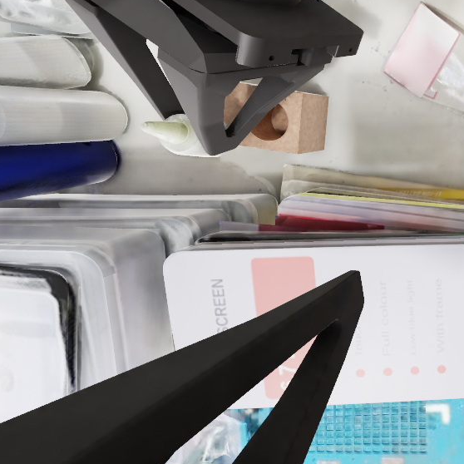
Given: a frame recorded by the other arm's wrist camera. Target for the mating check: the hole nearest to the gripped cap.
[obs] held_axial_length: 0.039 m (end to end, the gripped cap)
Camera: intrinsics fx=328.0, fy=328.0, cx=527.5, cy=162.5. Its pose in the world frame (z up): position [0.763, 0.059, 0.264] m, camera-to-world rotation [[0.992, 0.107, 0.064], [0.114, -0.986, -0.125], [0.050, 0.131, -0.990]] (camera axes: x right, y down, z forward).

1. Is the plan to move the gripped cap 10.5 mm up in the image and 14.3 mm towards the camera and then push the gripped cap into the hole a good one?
No. Swing the gripped cap's tail end 11° down in the image, pivoting on its leading end. Then make that move, and slide it straight in.
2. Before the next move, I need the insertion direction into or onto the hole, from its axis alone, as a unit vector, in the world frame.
[0.00, 0.00, -1.00]
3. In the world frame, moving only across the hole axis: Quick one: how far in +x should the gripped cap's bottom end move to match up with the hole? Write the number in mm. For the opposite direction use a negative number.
12.6
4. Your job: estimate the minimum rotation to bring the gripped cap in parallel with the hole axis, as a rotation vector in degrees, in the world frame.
[11, 0, 0]
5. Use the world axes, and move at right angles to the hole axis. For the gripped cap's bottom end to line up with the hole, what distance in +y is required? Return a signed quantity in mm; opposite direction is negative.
12.5
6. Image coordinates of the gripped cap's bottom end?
(214, 138)
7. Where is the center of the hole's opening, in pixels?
(267, 119)
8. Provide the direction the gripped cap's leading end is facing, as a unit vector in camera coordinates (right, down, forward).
[-0.07, 0.06, 1.00]
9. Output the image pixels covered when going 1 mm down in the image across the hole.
1.5
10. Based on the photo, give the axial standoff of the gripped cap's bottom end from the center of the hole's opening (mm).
24.9
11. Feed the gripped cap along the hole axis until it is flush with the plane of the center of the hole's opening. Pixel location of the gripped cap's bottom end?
(247, 136)
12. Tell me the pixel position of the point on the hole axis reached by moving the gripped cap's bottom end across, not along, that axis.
(236, 120)
